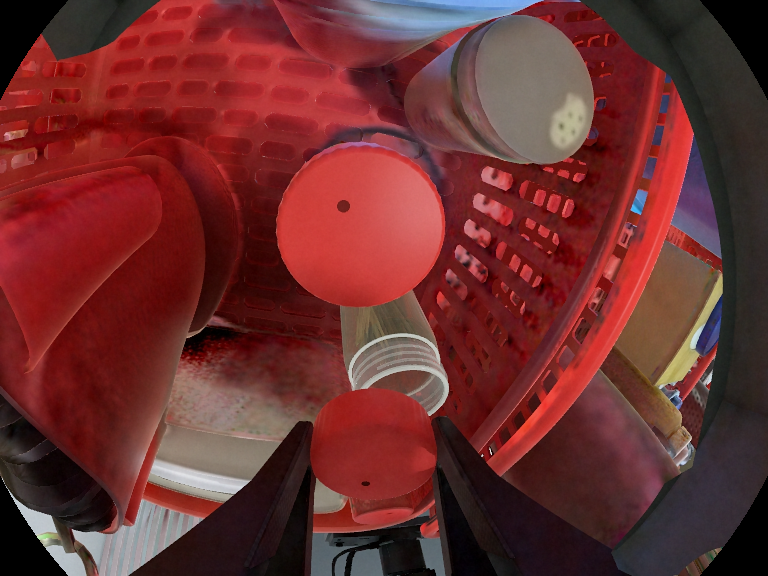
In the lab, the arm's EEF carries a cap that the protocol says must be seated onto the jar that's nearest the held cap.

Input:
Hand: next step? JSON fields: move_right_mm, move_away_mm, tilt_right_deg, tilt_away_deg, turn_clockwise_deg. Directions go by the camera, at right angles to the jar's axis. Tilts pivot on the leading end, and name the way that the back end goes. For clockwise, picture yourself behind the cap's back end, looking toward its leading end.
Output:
{"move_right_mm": 13.3, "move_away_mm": -7.7, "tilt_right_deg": 4, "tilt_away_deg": 13, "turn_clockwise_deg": 0}
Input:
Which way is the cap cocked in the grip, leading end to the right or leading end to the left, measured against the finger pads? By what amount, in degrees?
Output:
0.1 deg right
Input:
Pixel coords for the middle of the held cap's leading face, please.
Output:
(372, 434)
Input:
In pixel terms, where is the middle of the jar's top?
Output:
(403, 400)
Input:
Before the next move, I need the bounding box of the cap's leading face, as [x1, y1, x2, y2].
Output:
[313, 388, 431, 469]
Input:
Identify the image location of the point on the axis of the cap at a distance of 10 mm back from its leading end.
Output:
(373, 454)
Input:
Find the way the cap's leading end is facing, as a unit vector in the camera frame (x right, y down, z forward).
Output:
[-0.05, -0.28, 0.96]
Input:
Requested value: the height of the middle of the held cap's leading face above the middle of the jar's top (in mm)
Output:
6.5
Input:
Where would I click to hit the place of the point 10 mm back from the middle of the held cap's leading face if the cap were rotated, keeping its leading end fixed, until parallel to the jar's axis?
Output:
(376, 457)
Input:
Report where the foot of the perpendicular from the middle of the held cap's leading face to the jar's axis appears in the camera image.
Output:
(407, 414)
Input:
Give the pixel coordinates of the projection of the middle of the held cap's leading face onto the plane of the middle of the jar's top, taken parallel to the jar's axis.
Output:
(370, 419)
